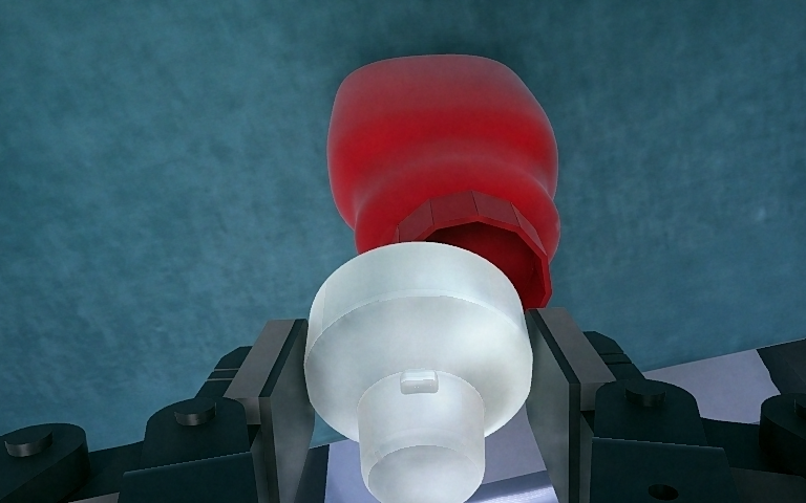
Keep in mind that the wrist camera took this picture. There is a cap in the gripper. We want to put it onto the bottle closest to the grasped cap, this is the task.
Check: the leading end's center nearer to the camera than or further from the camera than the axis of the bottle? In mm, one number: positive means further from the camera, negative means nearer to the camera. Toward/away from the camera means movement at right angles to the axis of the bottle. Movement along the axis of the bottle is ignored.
-3
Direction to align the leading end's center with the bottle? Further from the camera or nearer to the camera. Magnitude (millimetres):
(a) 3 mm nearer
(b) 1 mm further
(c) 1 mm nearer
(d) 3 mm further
d
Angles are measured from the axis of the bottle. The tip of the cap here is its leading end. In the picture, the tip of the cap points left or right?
right
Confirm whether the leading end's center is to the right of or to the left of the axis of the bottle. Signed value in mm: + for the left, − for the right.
+12
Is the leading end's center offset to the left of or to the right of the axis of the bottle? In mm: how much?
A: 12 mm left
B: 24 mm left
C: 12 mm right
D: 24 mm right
A
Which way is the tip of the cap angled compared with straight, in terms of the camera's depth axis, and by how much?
Toward the camera, 9°
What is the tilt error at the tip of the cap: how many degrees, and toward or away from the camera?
9° toward the camera
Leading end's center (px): (416, 325)
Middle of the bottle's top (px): (470, 290)
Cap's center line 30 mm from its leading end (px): (422, 452)
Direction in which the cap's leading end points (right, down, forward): [-0.02, -0.60, 0.80]
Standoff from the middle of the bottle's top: 15 mm
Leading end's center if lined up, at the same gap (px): (478, 329)
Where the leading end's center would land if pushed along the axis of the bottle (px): (413, 286)
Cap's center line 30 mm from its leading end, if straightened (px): (424, 429)
